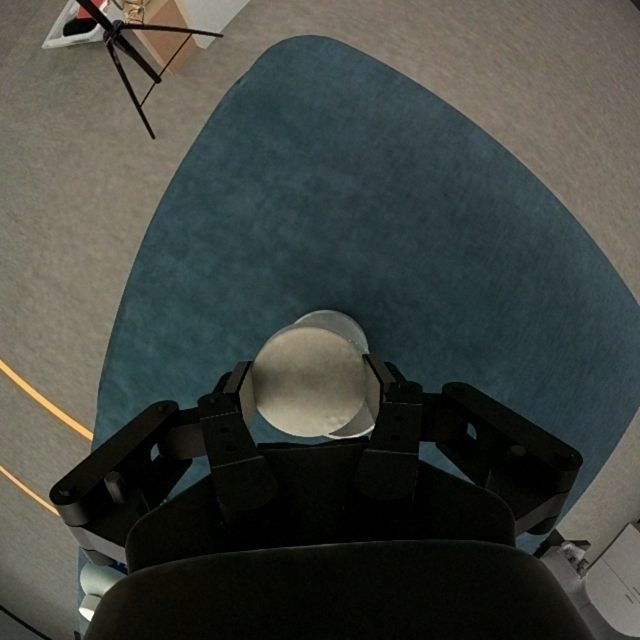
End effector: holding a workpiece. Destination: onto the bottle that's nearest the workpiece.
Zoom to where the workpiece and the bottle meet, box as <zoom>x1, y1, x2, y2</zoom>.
<zoom>210, 200, 510, 500</zoom>
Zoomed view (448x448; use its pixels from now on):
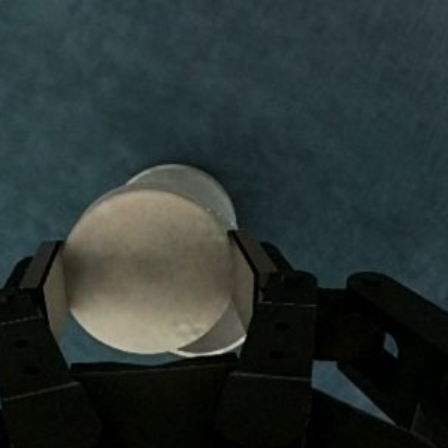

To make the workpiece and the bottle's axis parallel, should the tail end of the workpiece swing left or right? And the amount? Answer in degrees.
0°

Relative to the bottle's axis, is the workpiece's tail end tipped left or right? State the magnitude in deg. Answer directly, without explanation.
0°

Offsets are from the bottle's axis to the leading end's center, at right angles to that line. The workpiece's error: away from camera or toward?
Toward the camera.

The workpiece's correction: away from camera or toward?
Away from the camera.

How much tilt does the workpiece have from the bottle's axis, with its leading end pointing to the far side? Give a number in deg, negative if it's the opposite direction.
4

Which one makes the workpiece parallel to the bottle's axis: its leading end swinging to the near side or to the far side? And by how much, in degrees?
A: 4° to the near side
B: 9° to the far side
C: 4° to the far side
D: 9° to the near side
A

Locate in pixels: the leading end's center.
(146, 258)

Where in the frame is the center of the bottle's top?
(204, 302)

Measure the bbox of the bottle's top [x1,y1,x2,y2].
[137, 240, 268, 357]

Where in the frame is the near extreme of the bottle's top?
(191, 241)

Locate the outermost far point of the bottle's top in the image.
(214, 355)

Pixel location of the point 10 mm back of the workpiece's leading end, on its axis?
(147, 267)

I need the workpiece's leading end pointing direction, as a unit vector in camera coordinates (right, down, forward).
[-0.05, -0.15, 0.99]

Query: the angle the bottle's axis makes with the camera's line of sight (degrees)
28°

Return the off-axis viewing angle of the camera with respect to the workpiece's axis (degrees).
18°

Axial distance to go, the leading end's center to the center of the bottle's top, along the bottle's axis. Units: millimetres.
2.7 mm

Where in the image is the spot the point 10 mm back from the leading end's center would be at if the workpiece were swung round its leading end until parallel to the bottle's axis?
(148, 269)

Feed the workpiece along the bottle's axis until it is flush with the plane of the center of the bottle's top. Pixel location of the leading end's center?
(146, 255)

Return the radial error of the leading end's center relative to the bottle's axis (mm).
28.2 mm
